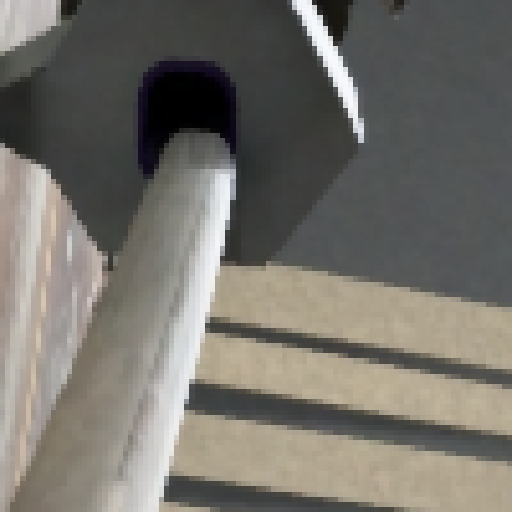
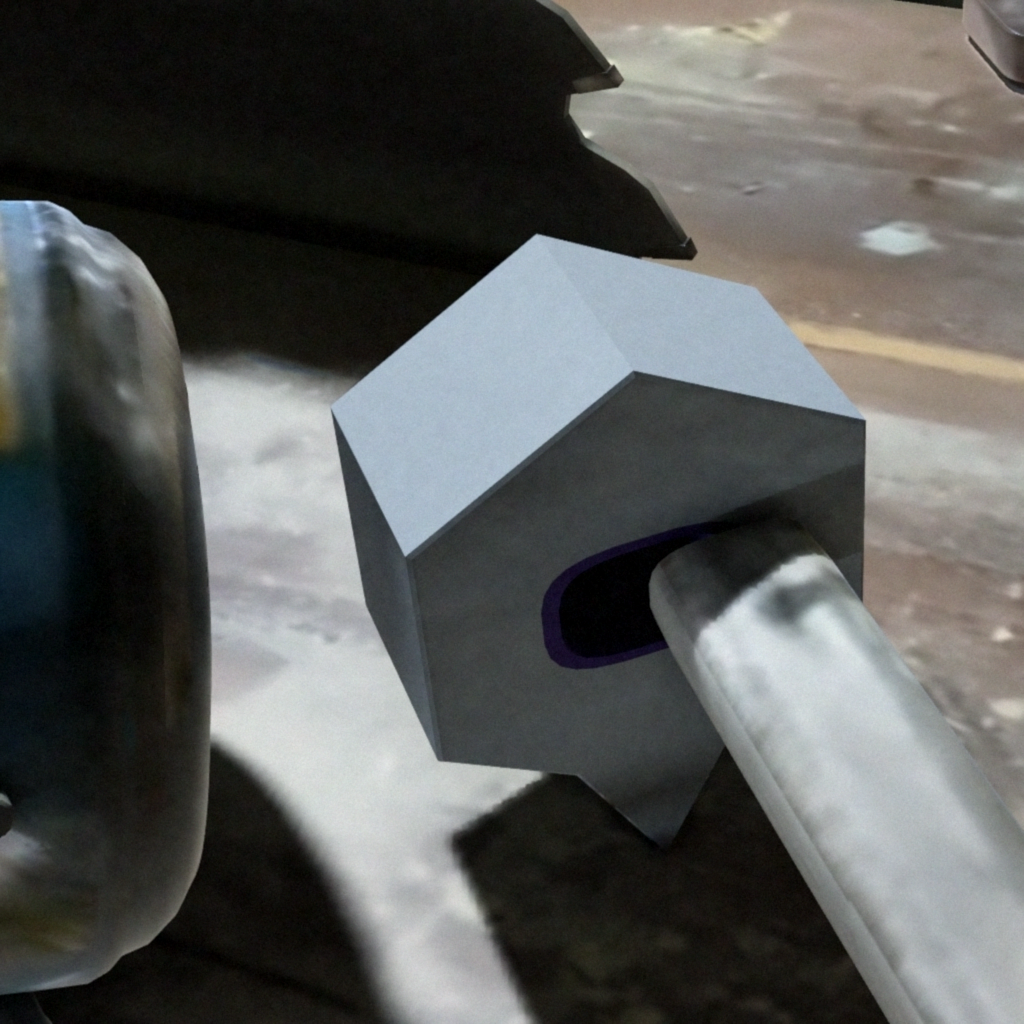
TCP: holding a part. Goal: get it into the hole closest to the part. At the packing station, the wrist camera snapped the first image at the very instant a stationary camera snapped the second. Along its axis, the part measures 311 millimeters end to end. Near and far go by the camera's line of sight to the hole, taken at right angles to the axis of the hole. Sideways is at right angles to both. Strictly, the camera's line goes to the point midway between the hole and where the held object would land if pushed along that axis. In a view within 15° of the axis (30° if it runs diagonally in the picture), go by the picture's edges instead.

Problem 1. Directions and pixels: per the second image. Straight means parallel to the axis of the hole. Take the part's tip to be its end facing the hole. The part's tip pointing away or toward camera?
toward
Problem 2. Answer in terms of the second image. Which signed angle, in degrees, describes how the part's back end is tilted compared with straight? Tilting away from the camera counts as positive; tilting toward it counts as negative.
+4°
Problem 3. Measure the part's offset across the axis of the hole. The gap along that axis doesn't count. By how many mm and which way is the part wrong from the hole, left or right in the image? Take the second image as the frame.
11.7 mm right
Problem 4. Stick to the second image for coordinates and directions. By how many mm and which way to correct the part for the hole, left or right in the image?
11.7 mm left
